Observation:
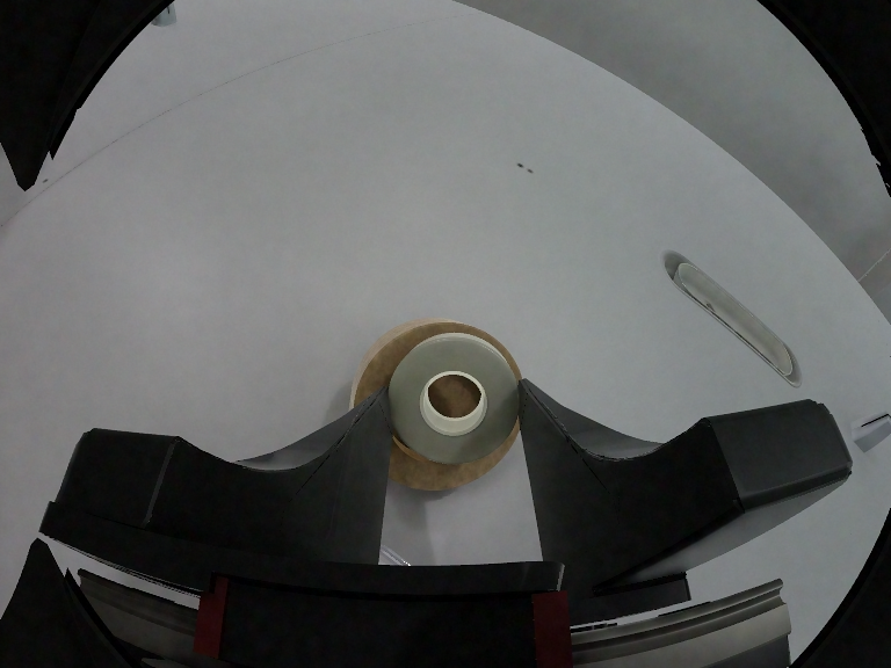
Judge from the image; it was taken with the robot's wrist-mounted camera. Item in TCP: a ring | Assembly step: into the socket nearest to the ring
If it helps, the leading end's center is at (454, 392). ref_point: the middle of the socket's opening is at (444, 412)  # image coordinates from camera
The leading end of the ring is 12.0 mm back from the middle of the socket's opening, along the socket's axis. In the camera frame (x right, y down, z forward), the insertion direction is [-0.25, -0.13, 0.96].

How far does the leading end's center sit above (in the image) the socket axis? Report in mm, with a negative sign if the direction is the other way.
12.1

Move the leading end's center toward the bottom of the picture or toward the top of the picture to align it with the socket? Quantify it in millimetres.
down, 12.1 mm

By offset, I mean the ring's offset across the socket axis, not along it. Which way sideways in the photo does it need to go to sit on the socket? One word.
left

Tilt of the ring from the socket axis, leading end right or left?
right

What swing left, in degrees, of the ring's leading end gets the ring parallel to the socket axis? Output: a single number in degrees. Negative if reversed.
18

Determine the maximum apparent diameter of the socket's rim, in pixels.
114 px

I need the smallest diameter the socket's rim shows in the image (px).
104 px

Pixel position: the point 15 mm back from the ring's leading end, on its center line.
(453, 401)

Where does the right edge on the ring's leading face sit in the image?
(514, 391)

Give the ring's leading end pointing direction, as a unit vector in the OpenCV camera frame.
[0.05, -0.10, 0.99]

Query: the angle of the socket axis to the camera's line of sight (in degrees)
23 degrees

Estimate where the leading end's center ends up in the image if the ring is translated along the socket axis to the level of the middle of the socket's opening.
(446, 384)

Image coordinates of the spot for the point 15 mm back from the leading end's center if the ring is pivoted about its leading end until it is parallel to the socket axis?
(466, 402)

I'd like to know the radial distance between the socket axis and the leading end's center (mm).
12.1 mm
